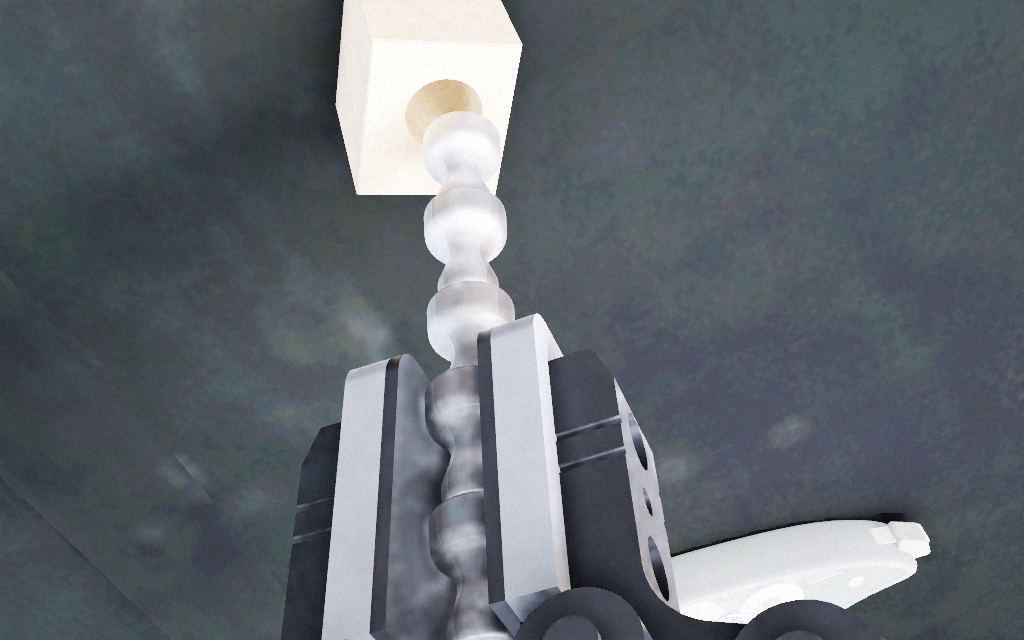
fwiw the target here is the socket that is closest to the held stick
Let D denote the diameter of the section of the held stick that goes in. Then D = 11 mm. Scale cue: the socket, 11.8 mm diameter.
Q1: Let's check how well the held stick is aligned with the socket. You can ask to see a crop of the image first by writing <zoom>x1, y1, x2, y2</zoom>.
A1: <zoom>310, 0, 690, 380</zoom>
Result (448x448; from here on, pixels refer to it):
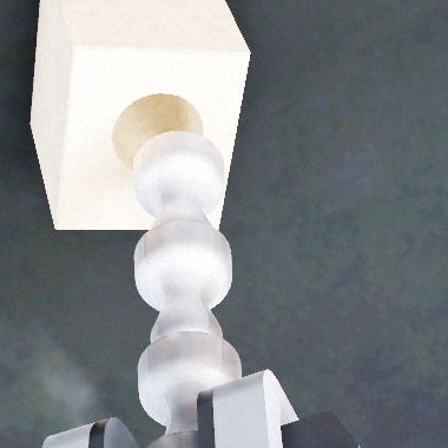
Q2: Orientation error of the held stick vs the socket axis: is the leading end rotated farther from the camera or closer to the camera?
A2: Closer
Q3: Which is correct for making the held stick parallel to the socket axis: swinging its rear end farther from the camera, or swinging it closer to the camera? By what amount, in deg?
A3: Closer, 4°
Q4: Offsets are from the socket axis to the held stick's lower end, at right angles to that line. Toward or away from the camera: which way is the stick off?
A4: Toward the camera
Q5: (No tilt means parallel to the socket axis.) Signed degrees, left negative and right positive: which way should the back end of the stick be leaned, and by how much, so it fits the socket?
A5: +11°
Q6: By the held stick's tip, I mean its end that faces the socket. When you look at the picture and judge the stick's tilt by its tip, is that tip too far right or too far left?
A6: The tip is too far right.
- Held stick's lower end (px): (178,165)
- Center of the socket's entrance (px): (158,134)
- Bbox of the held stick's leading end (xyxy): [133, 128, 223, 199]
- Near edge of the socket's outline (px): (144,96)
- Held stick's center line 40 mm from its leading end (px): (190,415)
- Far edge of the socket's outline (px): (171,171)
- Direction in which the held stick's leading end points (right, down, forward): [-0.06, -0.73, 0.68]
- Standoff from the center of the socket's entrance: 9.9 mm
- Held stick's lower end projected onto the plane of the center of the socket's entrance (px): (163,123)
